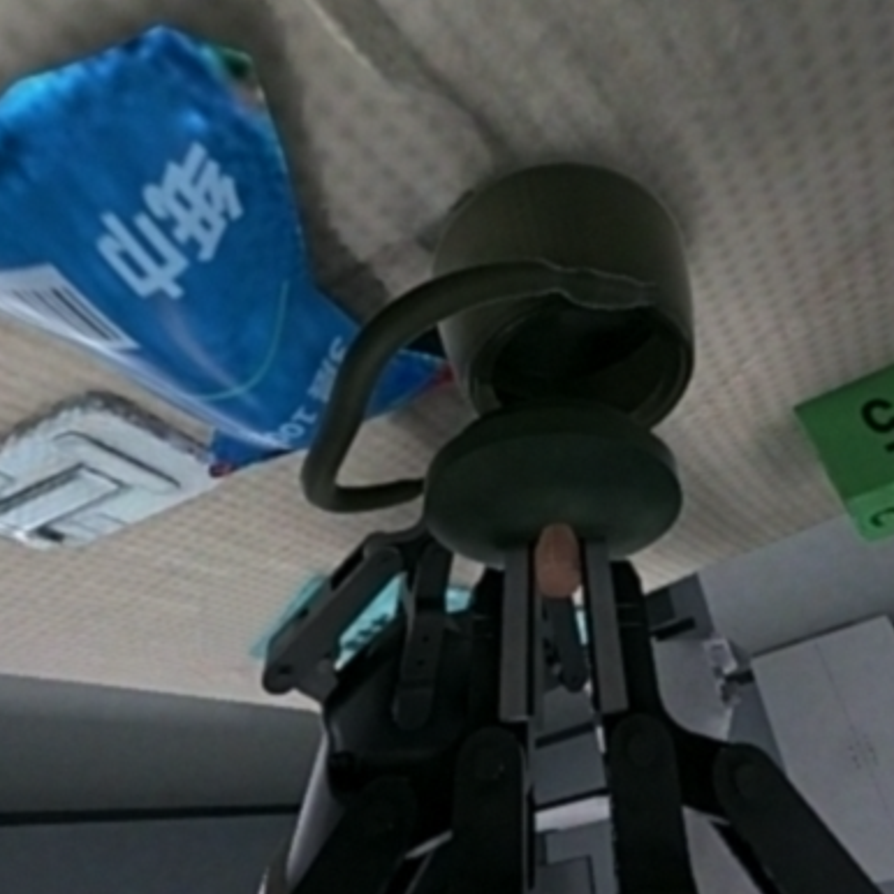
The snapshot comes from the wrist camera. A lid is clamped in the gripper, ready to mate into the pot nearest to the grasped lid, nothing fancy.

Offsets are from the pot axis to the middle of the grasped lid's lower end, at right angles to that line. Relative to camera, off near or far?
Near
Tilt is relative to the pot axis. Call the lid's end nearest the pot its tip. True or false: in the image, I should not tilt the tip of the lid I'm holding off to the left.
False
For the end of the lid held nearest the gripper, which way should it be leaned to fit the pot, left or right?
right
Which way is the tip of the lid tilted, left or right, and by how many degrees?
Right, 5 degrees
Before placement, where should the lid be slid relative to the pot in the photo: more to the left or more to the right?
It should be slid more to the right.
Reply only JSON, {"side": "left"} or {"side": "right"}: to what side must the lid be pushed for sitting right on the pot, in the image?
{"side": "right"}
